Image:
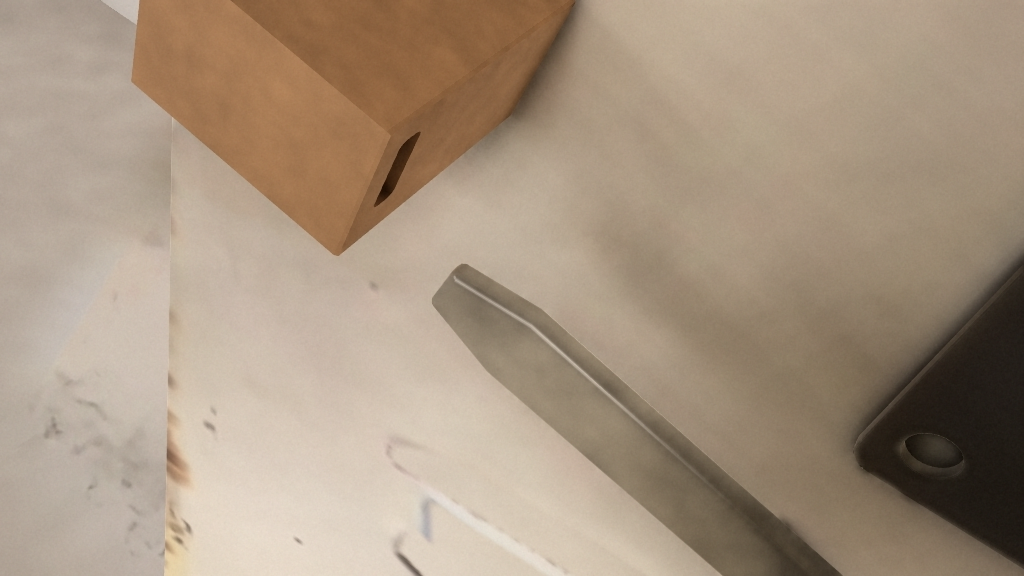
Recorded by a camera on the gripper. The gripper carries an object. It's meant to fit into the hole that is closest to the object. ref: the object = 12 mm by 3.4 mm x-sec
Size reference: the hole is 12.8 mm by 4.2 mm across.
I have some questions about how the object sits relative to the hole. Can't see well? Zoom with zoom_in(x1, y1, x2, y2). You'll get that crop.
zoom_in(150, 36, 690, 576)
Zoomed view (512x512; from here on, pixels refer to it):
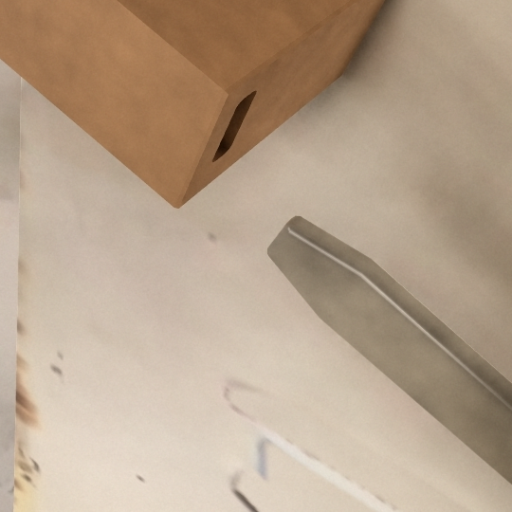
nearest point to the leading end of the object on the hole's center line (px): (314, 195)

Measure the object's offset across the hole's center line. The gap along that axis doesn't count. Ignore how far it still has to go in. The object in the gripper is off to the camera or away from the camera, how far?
To the camera, 3.1 mm.

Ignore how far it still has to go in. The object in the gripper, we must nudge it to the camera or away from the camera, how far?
Away from the camera, 3.1 mm.
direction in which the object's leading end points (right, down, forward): [-0.75, -0.66, 0.00]
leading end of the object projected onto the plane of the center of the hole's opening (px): (196, 161)
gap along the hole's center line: 1.36 cm
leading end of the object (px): (279, 232)
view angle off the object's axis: 87°
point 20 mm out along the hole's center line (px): (352, 228)

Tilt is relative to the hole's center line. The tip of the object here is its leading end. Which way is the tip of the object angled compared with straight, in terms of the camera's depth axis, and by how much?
Toward the camera, 4°

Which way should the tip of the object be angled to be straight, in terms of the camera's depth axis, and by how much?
Away from the camera, 4°
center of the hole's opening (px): (233, 127)

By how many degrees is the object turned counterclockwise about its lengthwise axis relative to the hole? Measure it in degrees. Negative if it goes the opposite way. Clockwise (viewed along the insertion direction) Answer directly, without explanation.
-4
